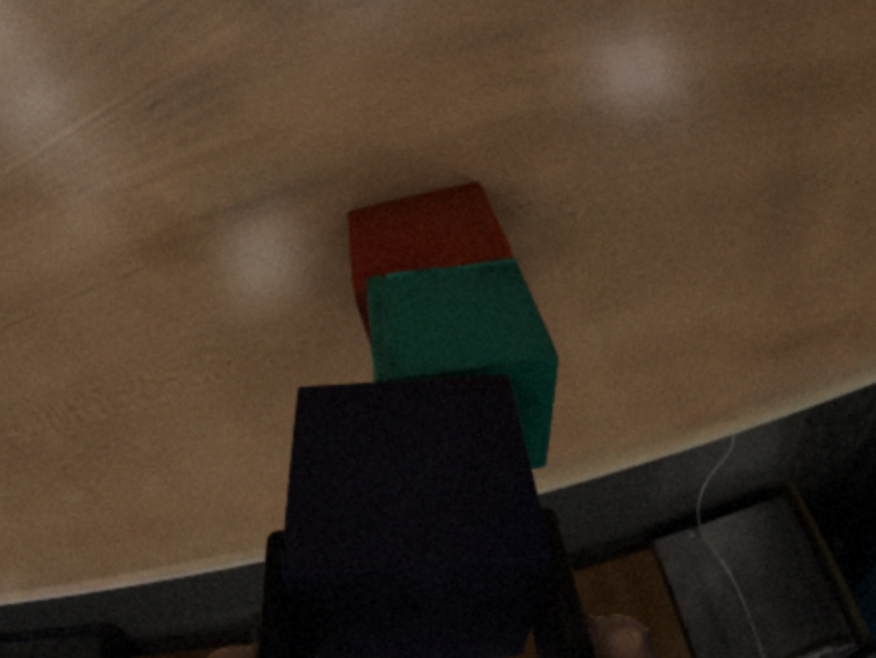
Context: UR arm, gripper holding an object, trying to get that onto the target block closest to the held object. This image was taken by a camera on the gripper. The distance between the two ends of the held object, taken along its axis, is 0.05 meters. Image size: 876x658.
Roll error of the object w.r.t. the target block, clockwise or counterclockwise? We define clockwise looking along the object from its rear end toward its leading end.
clockwise
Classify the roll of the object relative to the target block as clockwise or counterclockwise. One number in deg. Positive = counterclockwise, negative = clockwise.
-3
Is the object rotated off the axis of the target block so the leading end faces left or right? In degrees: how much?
right, 3 degrees
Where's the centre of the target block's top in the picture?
[469, 430]
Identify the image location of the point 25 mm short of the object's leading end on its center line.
[412, 528]
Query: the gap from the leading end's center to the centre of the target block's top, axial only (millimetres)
4.0 mm
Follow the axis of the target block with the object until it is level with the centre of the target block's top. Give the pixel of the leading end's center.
[405, 437]
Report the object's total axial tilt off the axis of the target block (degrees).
3 degrees
